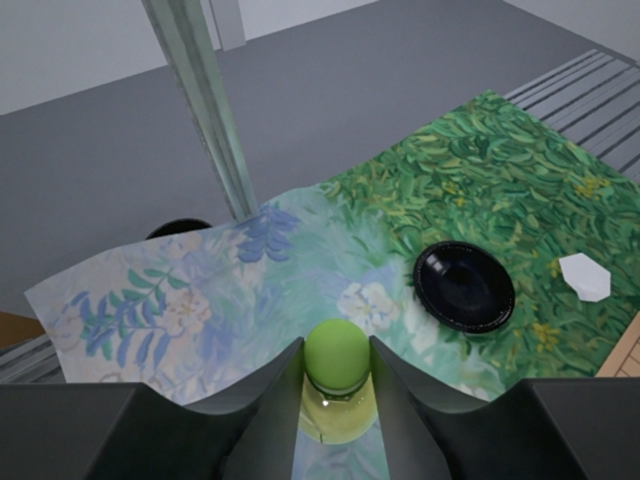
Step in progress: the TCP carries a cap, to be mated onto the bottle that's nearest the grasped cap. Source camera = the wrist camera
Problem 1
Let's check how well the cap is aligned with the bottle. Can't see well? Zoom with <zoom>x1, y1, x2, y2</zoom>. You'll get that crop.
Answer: <zoom>270, 310, 400, 440</zoom>
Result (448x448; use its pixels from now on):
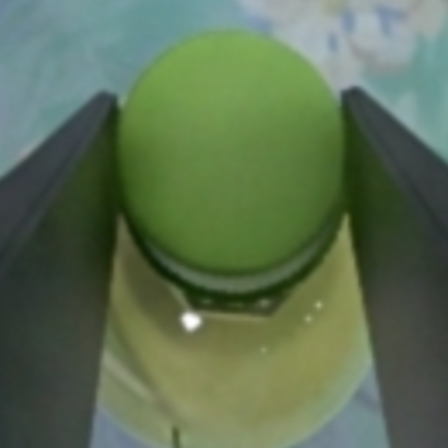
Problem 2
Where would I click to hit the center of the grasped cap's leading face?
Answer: (232, 172)
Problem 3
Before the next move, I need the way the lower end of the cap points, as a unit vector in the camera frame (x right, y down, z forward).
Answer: [0.07, 0.53, 0.85]
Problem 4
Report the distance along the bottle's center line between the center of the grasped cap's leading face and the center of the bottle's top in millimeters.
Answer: Can't tell exactly when looking along the axis: probably 0 to 11 mm. A look from the side would help.
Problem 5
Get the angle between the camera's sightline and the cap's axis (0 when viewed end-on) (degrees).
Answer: 10°
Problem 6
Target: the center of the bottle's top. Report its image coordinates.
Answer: (235, 214)
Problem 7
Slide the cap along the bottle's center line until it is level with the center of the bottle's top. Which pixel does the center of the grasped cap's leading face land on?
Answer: (231, 176)
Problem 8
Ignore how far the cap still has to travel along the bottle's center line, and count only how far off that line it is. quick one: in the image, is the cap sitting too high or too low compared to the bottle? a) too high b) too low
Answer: a
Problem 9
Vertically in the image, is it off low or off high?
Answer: High
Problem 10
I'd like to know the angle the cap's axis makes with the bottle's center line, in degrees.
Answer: 4°
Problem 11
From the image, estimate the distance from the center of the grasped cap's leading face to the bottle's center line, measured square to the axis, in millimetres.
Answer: 5.0 mm
